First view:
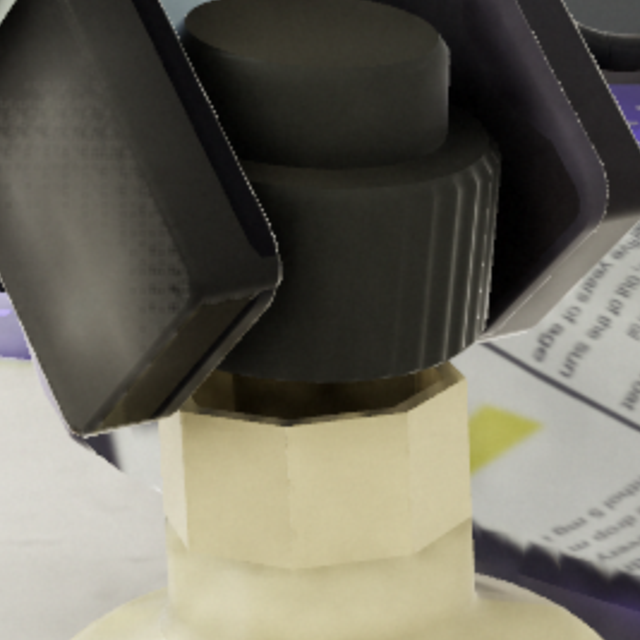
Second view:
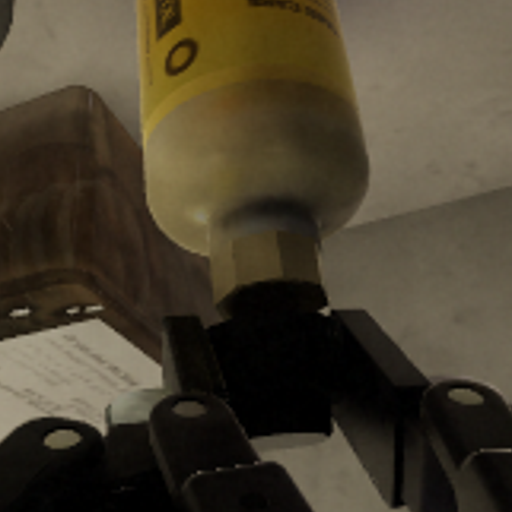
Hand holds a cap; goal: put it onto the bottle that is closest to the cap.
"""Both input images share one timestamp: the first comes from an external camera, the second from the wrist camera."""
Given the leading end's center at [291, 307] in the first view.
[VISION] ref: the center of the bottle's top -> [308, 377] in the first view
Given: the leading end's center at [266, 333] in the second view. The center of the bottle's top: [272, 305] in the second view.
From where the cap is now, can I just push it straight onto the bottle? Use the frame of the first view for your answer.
Not yet. Swing the cap's rear end 6.8° to the left and 5.7° further from the camera, pivoting on its leading end. Shift the cap 1 mm further from the camera. Then guide it straight on.
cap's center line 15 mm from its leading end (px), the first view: [306, 105]
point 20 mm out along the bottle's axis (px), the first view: [294, 103]
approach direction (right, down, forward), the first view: [0.06, 0.98, 0.20]
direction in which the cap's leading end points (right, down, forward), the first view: [-0.05, 0.95, 0.30]
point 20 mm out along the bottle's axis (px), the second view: [285, 403]
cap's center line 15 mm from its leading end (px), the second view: [277, 411]
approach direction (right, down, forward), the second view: [-0.04, -0.85, 0.52]
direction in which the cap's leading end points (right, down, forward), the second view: [-0.07, -0.92, 0.38]
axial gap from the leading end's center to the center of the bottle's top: 6 mm
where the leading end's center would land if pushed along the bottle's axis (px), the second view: [263, 306]
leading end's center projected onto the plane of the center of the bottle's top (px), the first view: [295, 384]
